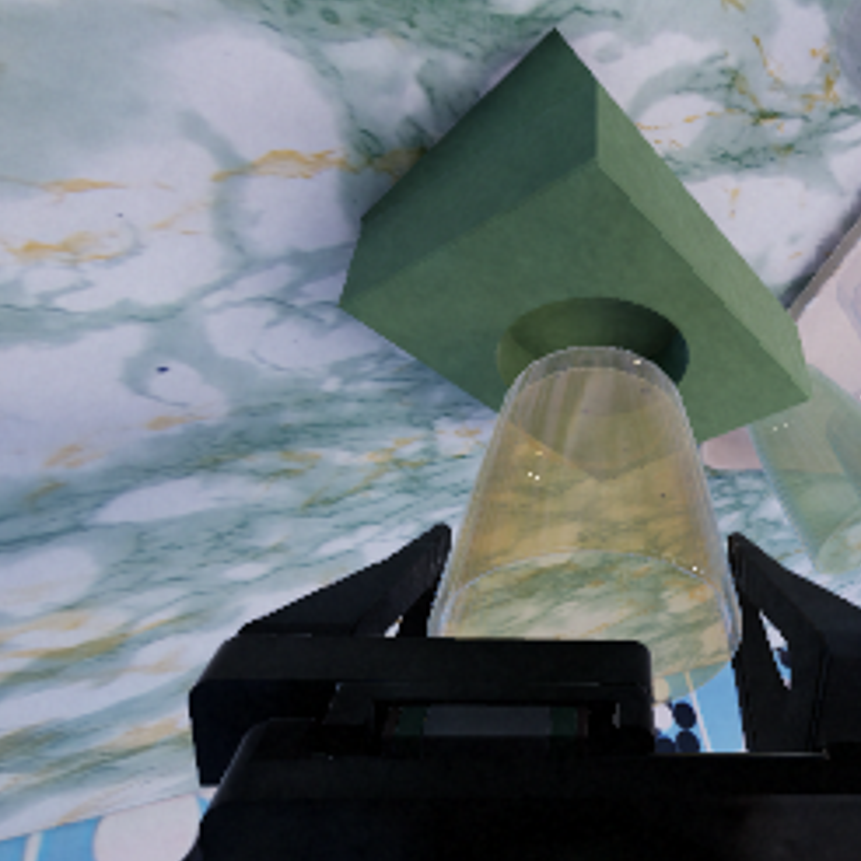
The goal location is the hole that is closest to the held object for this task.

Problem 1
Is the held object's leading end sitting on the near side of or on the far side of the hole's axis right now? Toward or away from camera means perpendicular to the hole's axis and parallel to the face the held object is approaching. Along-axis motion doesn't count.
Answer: Near side
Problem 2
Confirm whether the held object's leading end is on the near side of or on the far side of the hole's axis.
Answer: Near side
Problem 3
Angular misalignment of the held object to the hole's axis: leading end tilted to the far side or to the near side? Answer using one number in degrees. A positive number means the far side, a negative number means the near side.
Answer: +11
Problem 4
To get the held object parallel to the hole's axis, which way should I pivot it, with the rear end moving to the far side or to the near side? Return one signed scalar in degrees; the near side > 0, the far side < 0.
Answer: -11
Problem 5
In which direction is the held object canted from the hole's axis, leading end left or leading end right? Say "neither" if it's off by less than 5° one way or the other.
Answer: neither
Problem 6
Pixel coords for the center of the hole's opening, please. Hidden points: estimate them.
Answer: (593, 362)
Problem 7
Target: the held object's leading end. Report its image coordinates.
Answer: (593, 409)
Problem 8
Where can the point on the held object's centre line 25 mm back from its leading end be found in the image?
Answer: (592, 469)
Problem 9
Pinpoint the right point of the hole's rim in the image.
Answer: (688, 362)
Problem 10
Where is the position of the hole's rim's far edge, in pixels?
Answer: (593, 416)
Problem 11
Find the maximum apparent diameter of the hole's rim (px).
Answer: 193
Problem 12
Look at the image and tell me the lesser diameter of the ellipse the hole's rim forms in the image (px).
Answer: 119
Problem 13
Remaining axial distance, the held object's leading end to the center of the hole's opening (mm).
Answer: 24.2 mm
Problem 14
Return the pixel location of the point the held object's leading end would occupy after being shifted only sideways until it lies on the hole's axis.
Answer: (593, 420)
